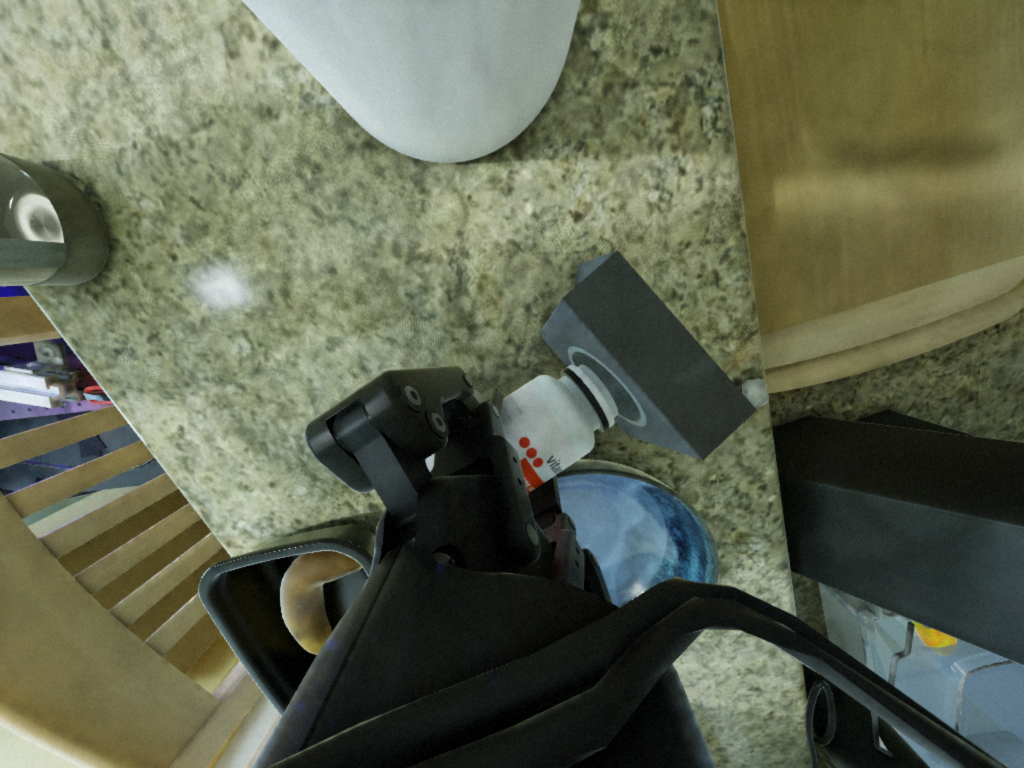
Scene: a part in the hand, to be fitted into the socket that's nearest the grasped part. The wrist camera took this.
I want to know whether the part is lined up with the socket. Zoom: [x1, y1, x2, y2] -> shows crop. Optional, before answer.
[470, 300, 680, 510]
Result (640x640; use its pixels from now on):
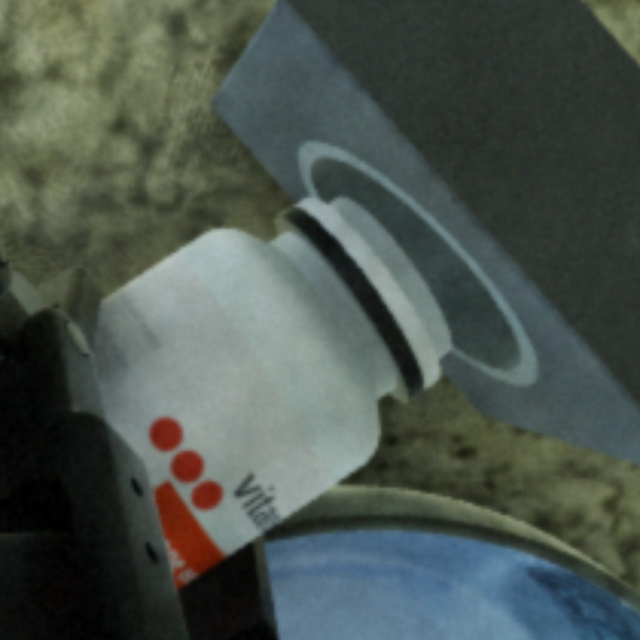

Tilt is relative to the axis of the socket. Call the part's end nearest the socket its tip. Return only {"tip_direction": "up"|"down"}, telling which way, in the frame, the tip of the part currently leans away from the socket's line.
{"tip_direction": "down"}

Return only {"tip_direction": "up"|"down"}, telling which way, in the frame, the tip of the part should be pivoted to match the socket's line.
{"tip_direction": "up"}

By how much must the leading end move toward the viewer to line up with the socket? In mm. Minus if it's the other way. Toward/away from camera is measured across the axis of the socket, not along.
-3.2

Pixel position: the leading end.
[390, 274]

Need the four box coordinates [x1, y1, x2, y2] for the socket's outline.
[310, 156, 520, 370]

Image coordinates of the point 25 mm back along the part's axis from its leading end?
[277, 350]

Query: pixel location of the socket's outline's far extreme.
[384, 285]

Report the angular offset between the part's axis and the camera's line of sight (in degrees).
77

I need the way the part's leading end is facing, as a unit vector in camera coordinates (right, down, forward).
[0.83, -0.55, 0.02]

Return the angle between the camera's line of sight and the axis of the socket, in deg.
75

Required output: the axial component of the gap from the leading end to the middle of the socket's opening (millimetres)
4.6

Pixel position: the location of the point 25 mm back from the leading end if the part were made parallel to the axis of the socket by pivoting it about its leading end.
[289, 365]

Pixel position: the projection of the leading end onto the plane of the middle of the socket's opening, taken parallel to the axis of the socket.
[409, 258]
